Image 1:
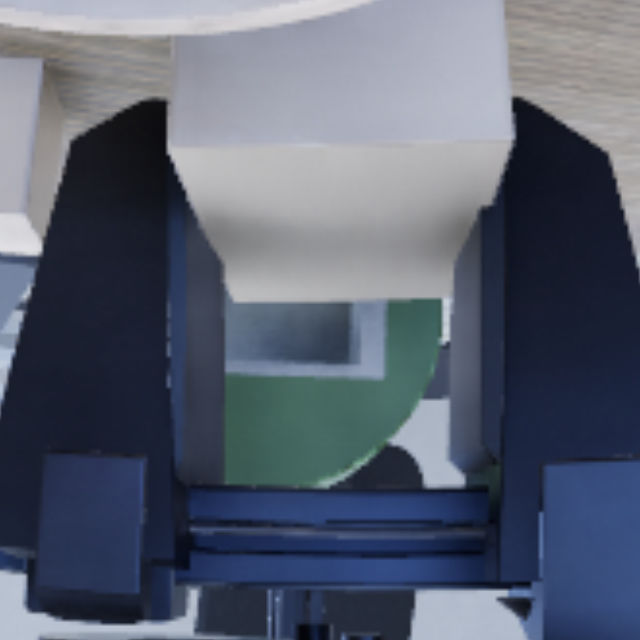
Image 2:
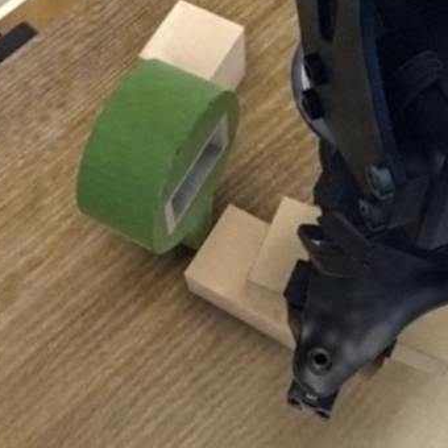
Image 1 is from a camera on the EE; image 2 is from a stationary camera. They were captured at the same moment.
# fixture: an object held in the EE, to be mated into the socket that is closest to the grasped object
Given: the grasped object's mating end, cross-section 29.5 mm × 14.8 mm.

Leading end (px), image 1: (346, 246)
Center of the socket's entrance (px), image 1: (258, 308)
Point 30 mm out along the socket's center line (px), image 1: (260, 260)
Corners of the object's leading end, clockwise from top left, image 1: (234, 193), (457, 188), (462, 297), (232, 302)
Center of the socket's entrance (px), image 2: (197, 173)
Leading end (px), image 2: (264, 246)
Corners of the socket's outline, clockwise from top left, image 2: (221, 122), (222, 149), (174, 224), (171, 200)
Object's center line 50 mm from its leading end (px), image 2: (429, 311)
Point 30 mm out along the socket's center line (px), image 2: (284, 214)
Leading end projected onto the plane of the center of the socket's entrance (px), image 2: (180, 205)
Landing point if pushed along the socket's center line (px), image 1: (331, 294)

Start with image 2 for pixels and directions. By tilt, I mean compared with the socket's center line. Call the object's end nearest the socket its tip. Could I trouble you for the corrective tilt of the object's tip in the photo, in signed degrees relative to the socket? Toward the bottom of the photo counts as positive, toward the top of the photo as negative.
-5°

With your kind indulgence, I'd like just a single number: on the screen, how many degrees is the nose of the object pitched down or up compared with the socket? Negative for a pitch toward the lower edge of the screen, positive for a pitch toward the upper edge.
-5°

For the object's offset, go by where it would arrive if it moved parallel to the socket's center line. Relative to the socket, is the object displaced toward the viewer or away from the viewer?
Toward the viewer

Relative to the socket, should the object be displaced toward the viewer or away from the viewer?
Away from the viewer

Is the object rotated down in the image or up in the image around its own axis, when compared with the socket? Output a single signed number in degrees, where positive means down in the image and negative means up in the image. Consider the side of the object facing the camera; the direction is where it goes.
+2

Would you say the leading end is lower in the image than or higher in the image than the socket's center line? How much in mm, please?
Lower, 11.2 mm

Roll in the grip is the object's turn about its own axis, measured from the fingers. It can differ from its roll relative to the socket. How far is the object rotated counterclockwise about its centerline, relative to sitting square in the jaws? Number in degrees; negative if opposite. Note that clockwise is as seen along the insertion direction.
+1

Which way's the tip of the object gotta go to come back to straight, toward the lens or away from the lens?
Away

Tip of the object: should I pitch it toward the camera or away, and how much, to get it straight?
Away, 2°
